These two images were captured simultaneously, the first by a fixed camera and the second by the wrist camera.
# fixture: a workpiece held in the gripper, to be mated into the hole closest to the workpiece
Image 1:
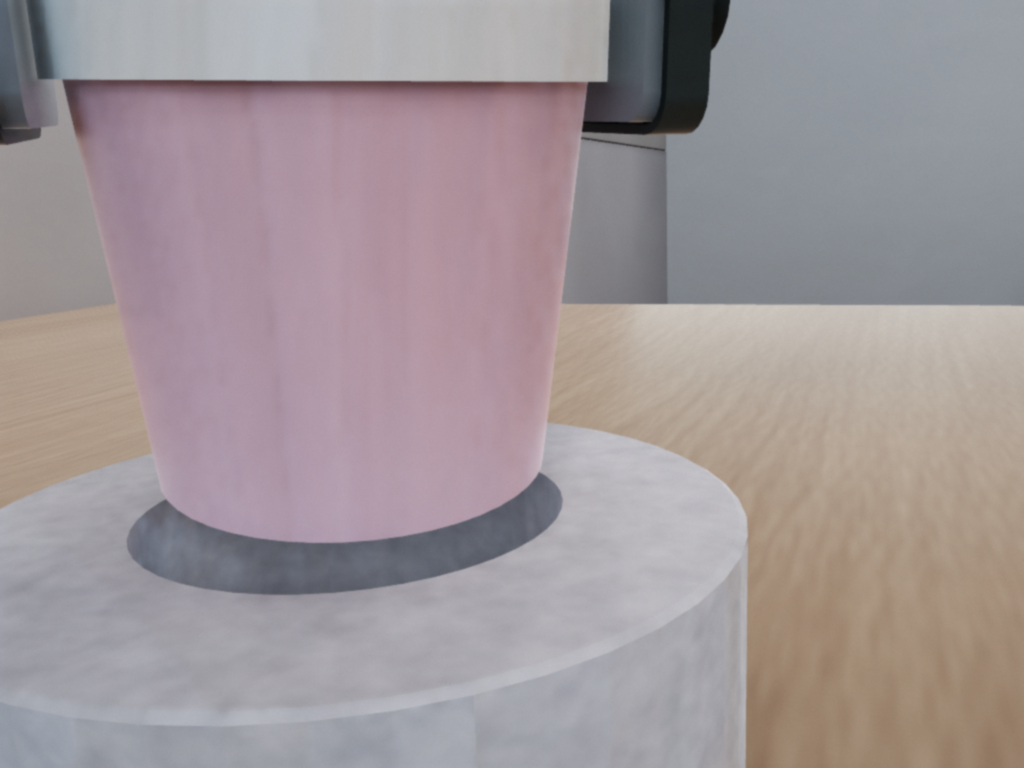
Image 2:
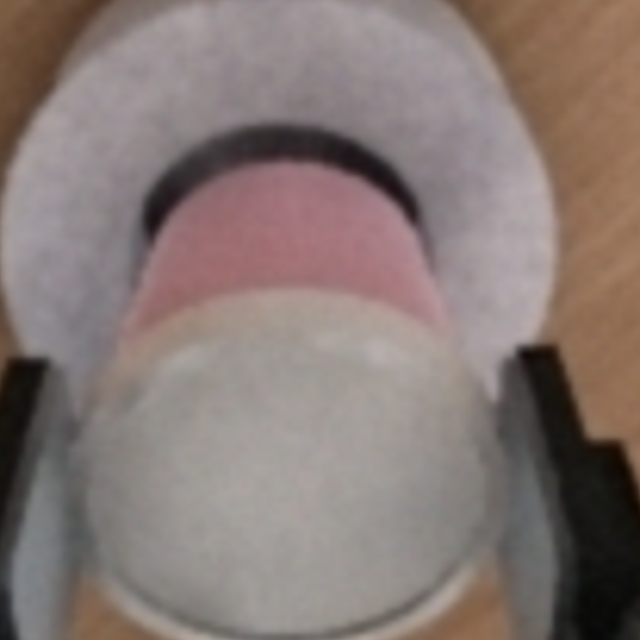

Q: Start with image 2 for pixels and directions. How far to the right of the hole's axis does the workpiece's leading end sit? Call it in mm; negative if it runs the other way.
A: +1
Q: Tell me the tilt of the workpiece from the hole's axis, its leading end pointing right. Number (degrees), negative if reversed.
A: 0
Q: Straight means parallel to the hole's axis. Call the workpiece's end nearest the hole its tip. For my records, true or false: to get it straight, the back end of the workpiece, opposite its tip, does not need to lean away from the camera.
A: True
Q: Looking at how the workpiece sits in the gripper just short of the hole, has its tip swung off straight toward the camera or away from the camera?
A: Its tip has swung 7° toward the camera.
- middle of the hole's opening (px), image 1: (352, 505)
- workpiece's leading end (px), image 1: (357, 454)
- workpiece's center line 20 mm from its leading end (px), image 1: (348, 288)
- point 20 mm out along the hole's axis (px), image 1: (339, 339)
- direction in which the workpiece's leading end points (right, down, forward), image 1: [0.00, 0.95, 0.31]
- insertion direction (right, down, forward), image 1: [0.04, 0.98, 0.20]
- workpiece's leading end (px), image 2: (287, 284)
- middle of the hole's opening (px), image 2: (281, 267)
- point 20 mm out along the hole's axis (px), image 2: (281, 326)
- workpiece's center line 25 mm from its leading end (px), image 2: (288, 383)
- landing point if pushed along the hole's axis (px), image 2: (287, 266)
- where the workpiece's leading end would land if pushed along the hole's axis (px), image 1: (360, 504)
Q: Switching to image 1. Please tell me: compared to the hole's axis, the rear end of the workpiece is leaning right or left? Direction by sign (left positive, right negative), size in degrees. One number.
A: -1
